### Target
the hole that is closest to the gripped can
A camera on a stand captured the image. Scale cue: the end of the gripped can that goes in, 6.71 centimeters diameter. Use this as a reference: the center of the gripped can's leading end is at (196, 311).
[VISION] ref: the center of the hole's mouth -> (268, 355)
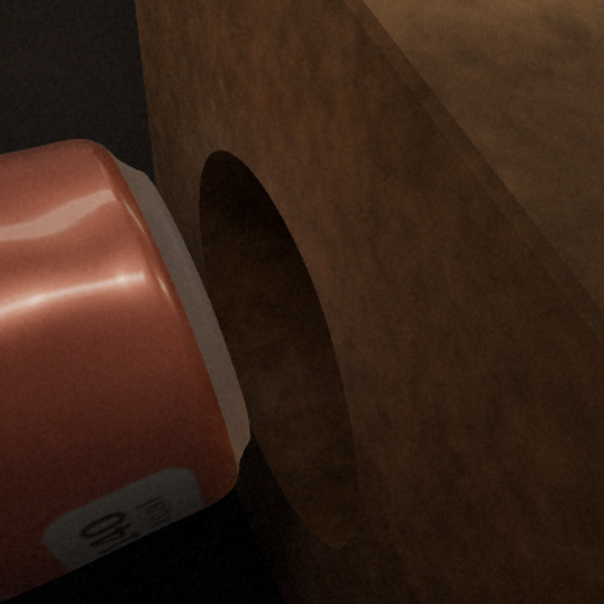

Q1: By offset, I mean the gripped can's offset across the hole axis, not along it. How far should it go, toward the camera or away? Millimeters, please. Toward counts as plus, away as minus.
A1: +11.8 mm
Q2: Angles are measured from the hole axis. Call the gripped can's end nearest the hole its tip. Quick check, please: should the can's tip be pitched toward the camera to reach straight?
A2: No
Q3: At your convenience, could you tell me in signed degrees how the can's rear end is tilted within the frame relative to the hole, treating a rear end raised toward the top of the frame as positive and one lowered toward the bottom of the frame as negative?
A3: -5°
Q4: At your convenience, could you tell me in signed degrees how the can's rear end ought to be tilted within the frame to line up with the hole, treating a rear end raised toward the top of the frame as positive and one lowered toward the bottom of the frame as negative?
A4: +5°
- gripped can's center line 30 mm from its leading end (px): (15, 371)
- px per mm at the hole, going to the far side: 1.4
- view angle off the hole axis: 76°
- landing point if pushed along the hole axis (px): (236, 302)
